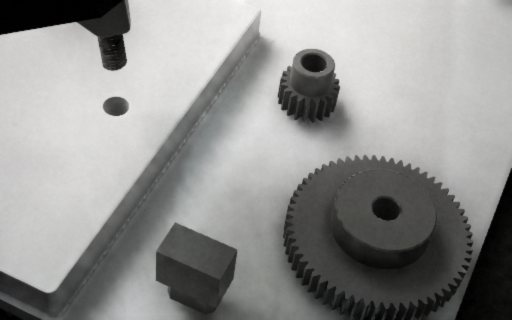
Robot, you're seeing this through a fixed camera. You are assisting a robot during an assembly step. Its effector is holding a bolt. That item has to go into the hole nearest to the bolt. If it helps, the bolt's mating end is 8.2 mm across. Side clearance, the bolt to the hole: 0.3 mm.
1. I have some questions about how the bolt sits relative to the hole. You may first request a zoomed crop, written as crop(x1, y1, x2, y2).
crop(80, 10, 200, 130)
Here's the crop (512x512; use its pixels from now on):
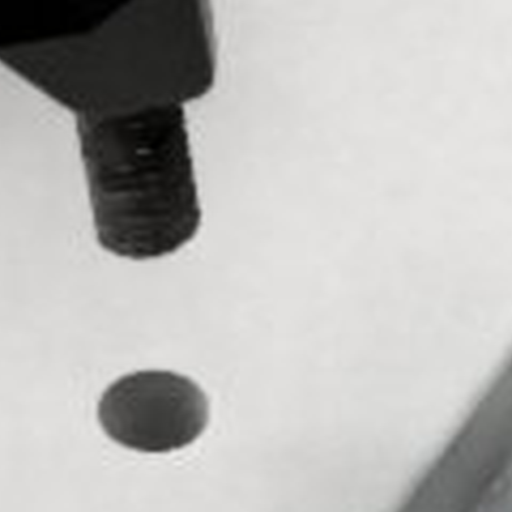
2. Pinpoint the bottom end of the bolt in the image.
(149, 227)
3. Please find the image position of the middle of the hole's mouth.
(154, 410)
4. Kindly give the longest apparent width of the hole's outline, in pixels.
110 px
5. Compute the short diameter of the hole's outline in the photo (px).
80 px
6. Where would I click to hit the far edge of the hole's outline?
(153, 370)
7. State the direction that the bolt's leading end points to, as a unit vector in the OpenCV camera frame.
[0.02, 0.69, 0.72]
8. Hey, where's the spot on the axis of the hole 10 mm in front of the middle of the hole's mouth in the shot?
(151, 325)
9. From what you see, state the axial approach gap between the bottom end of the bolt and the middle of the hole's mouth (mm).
21.0 mm
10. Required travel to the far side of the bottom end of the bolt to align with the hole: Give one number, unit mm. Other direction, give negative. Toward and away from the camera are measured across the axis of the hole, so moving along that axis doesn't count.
0.1
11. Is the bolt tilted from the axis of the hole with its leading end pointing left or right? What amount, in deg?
right, 6 degrees
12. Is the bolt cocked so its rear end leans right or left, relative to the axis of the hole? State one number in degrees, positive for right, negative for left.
-6
